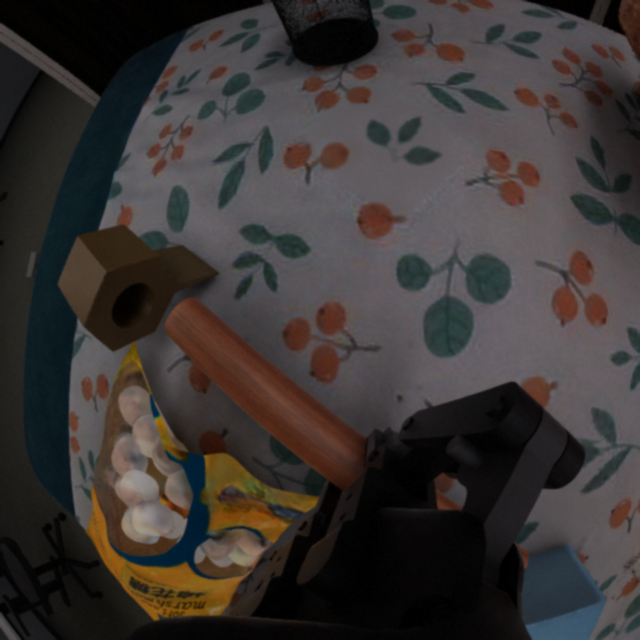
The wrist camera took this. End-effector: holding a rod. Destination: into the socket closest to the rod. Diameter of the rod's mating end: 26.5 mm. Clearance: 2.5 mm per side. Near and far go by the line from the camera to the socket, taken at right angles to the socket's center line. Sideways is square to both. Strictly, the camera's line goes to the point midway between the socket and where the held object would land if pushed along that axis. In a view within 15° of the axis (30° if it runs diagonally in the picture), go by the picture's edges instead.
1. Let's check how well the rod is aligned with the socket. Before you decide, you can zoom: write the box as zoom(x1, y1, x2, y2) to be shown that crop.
zoom(70, 210, 300, 440)
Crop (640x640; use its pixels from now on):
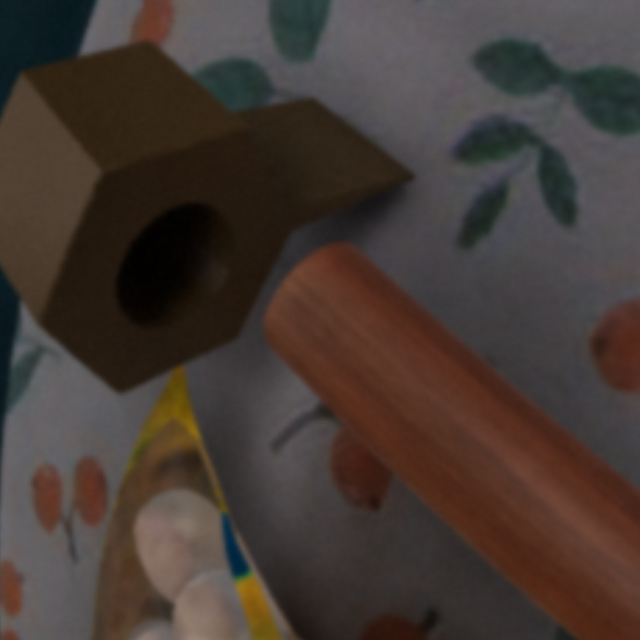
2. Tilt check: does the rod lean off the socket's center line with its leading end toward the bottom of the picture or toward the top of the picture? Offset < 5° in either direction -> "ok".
ok
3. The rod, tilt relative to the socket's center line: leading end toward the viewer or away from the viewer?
toward
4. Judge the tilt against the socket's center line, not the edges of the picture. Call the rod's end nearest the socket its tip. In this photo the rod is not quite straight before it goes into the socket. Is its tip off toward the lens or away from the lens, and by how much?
Toward the lens, 7°
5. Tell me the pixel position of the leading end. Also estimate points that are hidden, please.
(313, 295)
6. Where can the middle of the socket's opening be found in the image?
(177, 267)
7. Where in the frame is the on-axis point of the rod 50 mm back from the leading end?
(497, 465)
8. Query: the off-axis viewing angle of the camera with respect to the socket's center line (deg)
47°
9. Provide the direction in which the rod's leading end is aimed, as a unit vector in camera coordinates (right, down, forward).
[-0.78, -0.61, 0.15]
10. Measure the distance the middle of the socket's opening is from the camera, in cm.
20.1 cm
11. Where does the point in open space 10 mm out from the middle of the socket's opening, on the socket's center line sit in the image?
(200, 292)
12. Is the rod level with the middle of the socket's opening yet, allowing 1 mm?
no
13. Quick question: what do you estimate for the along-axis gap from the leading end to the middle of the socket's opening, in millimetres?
34.6 mm
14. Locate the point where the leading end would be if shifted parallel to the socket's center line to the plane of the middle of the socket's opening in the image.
(221, 207)
